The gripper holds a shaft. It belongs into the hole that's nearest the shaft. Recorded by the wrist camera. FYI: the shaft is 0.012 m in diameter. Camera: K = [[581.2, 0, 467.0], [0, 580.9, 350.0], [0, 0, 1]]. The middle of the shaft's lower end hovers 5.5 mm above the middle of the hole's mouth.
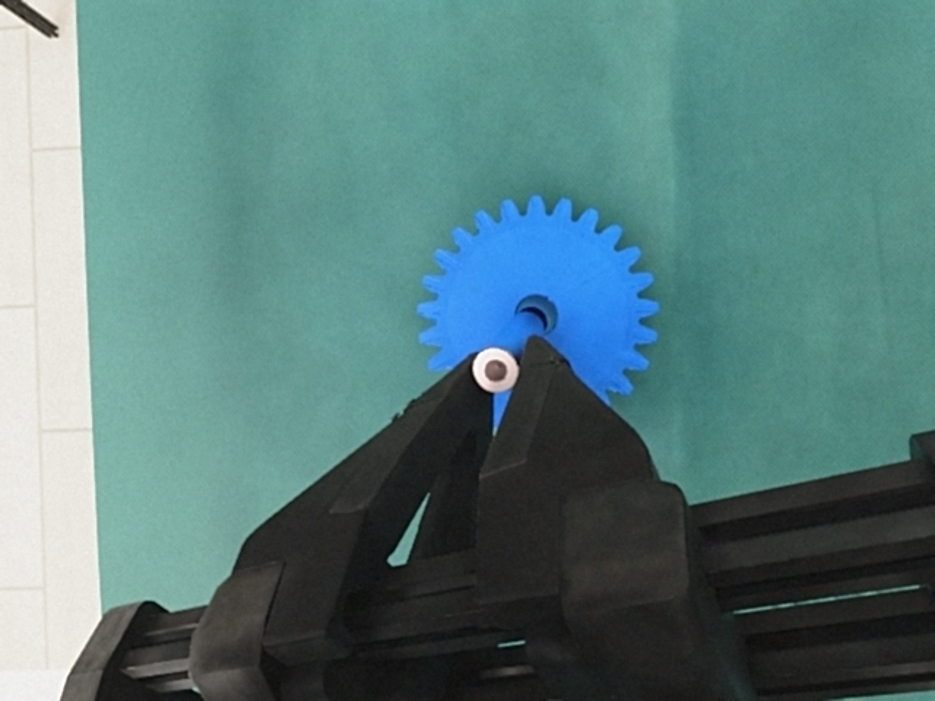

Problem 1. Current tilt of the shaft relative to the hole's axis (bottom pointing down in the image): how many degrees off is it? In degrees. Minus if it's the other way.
-14
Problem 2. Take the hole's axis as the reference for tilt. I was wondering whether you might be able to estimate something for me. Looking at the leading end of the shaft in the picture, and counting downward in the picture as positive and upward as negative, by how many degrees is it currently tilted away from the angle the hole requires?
-14°
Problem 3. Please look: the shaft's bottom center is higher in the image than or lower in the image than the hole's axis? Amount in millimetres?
Lower, 4.9 mm
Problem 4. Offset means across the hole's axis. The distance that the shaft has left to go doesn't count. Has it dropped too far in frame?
Yes
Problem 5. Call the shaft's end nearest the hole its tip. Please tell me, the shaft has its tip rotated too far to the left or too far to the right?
Too far to the right.
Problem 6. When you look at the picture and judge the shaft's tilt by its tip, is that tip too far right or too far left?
The tip is too far right.
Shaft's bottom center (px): [526, 329]
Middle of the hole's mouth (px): [536, 315]
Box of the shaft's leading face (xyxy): [508, 311, 544, 347]
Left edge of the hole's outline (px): [516, 315]
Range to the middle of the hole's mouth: 19.8 cm
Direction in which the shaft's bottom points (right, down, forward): [0.24, -0.24, 0.94]
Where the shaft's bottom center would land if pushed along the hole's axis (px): [525, 330]
